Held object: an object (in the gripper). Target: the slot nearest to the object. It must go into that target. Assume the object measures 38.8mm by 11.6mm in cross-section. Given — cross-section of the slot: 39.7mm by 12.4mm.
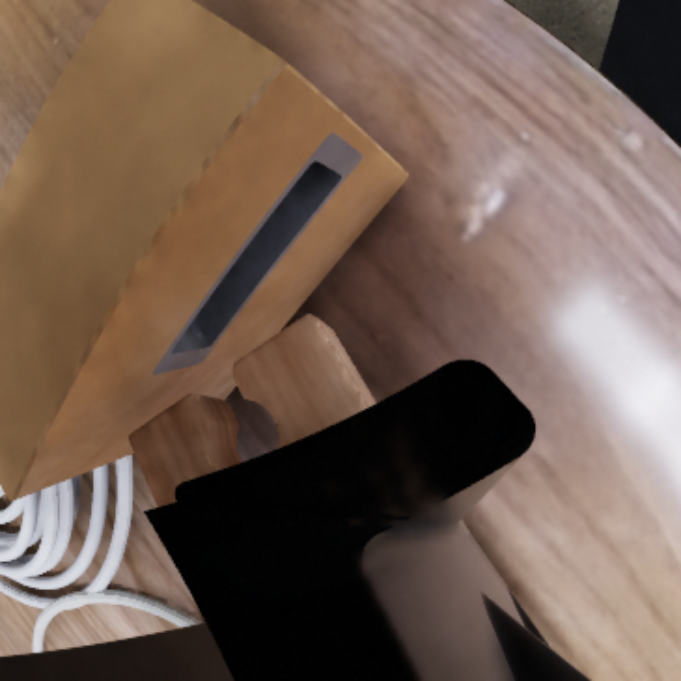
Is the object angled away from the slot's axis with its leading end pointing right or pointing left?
Right

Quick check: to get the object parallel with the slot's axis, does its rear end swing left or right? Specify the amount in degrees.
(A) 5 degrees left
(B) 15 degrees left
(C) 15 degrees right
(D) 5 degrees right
C

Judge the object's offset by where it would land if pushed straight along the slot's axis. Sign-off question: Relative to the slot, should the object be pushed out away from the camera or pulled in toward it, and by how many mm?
In toward the camera, 6 mm

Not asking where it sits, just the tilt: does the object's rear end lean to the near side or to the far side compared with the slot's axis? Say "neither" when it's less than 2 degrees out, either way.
Near side

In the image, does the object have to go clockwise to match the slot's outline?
No.

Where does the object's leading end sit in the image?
(226, 381)

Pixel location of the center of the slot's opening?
(254, 264)

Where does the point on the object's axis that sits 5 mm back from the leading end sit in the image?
(238, 407)

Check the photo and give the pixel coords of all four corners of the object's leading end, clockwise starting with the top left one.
(124, 435), (310, 309), (331, 326), (162, 438)

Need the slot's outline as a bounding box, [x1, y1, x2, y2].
[169, 159, 343, 354]

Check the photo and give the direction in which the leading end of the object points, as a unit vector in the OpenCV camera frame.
[-0.48, -0.81, 0.32]

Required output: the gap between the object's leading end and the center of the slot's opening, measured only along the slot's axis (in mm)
9 mm

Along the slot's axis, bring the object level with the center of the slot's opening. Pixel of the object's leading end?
(191, 343)
